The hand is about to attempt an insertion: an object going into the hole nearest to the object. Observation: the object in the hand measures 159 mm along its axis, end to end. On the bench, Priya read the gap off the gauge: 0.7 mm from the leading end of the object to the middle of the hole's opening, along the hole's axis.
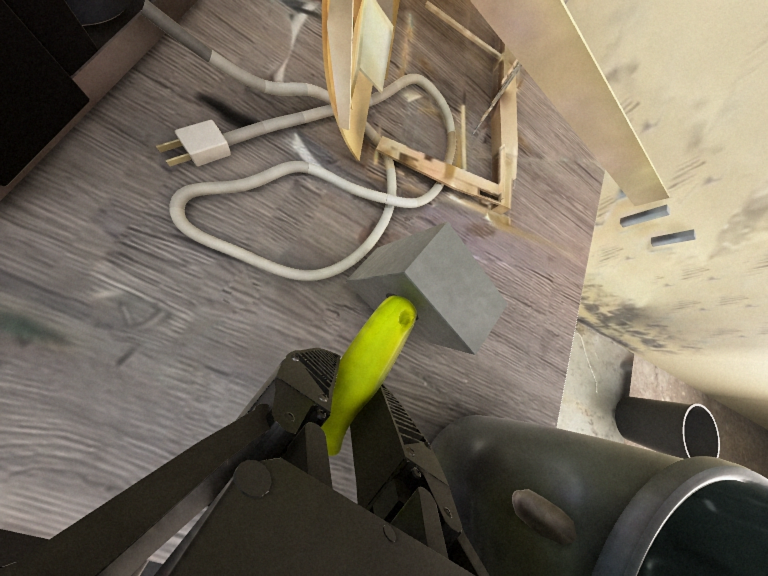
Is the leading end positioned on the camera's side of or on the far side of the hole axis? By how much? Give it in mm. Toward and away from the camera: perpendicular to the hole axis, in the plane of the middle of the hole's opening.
camera's side, 15.8 mm

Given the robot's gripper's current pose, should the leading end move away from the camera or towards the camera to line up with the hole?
away

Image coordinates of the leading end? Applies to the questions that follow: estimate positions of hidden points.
(405, 300)

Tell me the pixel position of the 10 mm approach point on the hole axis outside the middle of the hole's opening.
(392, 318)

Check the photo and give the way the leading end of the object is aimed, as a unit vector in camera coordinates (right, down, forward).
[0.54, -0.79, 0.31]

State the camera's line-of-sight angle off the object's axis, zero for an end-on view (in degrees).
72°

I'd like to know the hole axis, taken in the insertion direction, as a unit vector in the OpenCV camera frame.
[0.62, -0.71, 0.33]

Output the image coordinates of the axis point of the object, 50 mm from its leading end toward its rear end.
(359, 373)

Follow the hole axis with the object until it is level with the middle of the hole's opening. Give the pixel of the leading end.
(406, 300)

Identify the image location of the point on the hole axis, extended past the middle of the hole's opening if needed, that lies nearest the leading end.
(401, 307)

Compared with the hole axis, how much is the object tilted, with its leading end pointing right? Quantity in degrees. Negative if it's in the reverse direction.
-6

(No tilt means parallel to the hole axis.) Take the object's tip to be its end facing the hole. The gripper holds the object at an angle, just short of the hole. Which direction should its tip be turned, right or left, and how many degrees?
Right, 6 degrees

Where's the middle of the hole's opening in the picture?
(401, 307)

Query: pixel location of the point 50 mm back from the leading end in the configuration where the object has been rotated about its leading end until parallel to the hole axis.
(351, 367)
